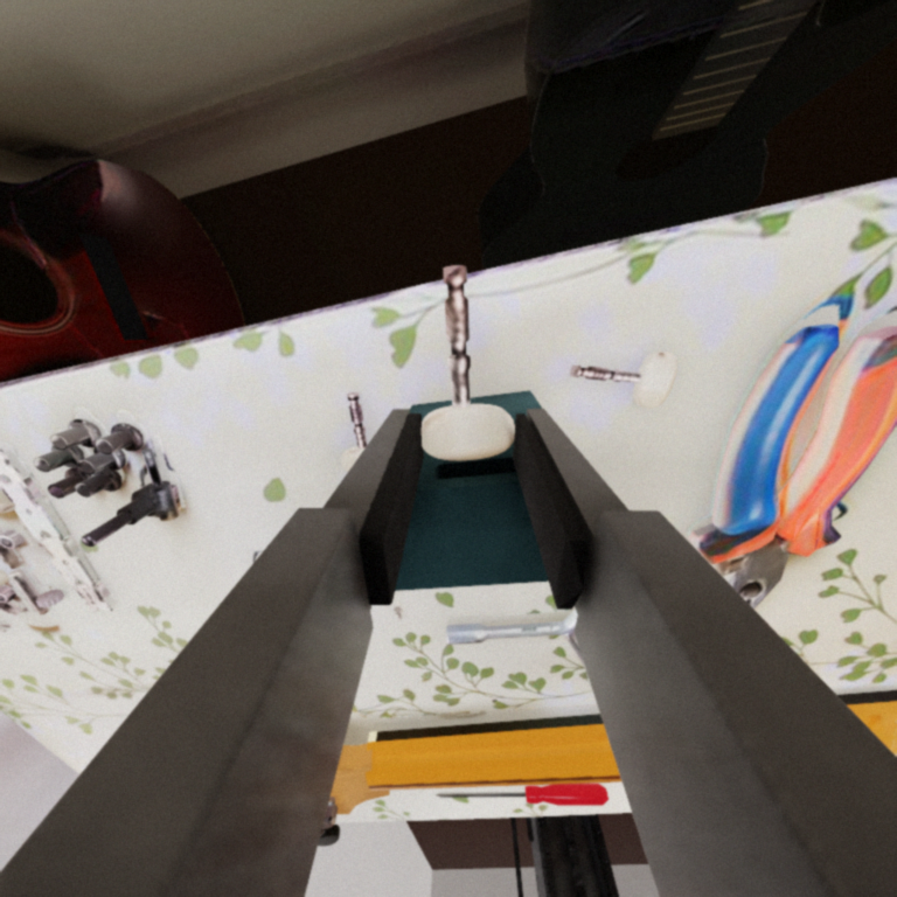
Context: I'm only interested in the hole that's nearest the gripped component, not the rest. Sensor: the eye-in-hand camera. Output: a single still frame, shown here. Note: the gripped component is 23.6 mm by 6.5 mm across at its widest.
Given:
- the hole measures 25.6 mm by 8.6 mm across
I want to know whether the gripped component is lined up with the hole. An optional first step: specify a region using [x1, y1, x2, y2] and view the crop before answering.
[290, 230, 590, 530]
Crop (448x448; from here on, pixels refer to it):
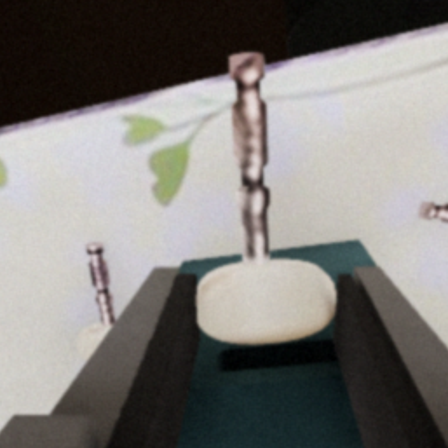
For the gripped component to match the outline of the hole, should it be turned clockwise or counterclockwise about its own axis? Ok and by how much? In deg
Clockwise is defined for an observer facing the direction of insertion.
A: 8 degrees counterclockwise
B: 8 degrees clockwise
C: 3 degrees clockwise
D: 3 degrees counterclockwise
B
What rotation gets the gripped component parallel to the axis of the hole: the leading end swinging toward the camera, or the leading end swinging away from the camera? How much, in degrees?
away, 5 degrees
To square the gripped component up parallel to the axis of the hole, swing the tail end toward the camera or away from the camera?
toward
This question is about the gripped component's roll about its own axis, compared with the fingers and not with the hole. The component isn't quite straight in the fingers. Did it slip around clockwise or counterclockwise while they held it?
It slipped around counterclockwise, 6 degrees.
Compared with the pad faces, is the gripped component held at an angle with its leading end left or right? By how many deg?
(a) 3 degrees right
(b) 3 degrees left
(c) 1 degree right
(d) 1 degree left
a
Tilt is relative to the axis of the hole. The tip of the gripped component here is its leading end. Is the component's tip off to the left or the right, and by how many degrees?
The left, 4°
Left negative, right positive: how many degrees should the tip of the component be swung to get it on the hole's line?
4°
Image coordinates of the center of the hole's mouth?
(290, 353)
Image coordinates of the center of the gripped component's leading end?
(267, 339)
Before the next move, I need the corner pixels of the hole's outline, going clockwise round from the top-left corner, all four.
(219, 350), (361, 335), (370, 357), (214, 373)
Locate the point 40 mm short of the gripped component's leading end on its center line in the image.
(254, 85)
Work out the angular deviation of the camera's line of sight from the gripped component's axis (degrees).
70 degrees
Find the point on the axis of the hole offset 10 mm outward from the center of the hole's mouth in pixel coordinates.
(283, 300)
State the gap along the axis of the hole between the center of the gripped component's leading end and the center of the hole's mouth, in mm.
2.9 mm
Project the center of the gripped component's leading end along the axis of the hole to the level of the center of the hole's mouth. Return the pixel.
(269, 354)
